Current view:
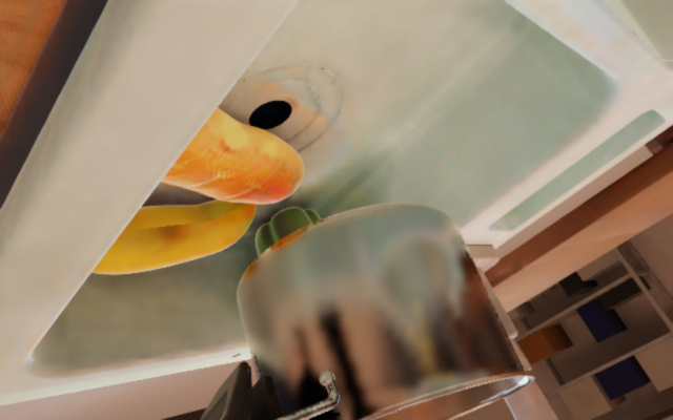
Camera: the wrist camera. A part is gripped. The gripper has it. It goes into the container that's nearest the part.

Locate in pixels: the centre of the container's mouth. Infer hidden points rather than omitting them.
x=334, y=234
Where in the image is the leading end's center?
x=345, y=258
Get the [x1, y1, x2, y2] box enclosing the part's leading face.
[239, 198, 446, 305]
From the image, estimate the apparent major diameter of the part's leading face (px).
218
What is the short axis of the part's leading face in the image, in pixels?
83
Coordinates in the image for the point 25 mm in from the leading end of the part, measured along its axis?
x=366, y=317
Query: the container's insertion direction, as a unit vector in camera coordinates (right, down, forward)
[-0.40, -0.82, 0.41]
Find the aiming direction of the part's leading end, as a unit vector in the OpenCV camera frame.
[-0.30, -0.84, 0.46]
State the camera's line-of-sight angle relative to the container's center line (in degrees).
68
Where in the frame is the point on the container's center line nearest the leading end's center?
x=339, y=244
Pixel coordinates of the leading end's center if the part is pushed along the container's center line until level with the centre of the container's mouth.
x=341, y=248
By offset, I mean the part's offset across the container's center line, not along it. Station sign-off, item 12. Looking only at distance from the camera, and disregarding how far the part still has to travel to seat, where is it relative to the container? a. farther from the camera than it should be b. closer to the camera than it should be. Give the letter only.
a
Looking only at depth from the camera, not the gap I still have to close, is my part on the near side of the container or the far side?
It's on the far side.
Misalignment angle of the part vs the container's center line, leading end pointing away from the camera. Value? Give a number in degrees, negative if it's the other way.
3
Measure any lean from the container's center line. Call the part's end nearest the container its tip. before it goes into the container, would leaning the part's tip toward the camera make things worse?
no
